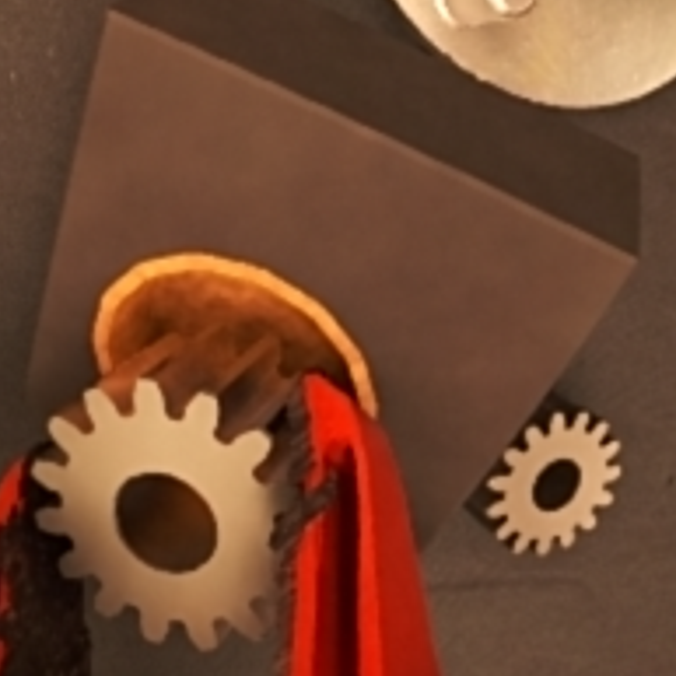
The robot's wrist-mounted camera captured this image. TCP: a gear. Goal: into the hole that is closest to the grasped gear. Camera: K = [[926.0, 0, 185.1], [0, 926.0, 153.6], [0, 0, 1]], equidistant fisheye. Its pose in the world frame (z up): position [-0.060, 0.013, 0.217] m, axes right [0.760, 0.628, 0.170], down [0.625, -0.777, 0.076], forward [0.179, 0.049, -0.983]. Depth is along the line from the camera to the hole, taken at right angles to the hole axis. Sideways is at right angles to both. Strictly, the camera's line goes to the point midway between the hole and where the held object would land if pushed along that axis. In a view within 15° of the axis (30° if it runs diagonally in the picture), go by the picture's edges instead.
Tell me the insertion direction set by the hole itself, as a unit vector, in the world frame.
[0.20, 0.63, -0.75]
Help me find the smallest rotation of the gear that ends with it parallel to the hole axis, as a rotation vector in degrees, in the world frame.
[14, 8, 10]
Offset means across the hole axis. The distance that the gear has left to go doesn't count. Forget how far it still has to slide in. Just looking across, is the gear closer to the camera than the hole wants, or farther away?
farther away
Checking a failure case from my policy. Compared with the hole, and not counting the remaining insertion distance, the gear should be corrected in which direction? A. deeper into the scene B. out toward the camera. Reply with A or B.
B
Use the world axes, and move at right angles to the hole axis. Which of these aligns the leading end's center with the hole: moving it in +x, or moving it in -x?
-x
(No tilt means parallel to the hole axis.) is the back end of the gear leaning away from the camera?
no
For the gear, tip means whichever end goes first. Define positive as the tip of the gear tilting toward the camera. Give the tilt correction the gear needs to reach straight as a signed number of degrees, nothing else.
18
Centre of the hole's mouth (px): (227, 385)
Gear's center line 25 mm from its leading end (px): (165, 521)
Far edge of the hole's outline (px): (184, 459)
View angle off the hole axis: 46 degrees
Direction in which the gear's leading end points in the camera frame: [0.40, -0.10, 0.91]
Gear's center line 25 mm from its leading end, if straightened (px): (162, 565)
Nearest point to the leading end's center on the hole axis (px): (207, 417)
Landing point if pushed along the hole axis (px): (251, 418)
